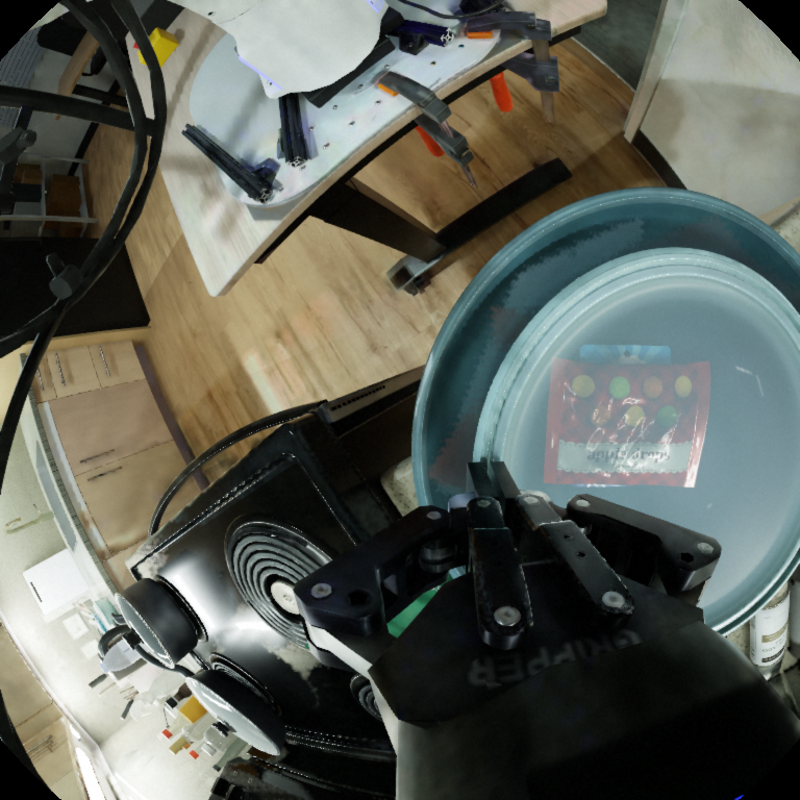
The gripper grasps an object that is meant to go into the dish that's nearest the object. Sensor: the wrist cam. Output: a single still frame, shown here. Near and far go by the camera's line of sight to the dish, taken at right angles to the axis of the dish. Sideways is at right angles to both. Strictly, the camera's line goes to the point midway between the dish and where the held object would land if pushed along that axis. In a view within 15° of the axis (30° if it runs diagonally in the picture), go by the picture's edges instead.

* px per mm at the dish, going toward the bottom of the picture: 1.8
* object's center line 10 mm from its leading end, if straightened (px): [686, 490]
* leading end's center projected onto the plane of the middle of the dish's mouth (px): [671, 470]
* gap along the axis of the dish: 15.0 mm
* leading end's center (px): [680, 481]
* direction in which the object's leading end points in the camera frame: [0.37, -0.01, 0.93]
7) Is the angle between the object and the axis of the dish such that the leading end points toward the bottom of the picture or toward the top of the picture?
down
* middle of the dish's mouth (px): [671, 470]
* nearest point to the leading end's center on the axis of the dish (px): [680, 481]
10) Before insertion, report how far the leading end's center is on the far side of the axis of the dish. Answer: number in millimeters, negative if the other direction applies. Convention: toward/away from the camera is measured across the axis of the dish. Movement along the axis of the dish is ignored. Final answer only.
0.2
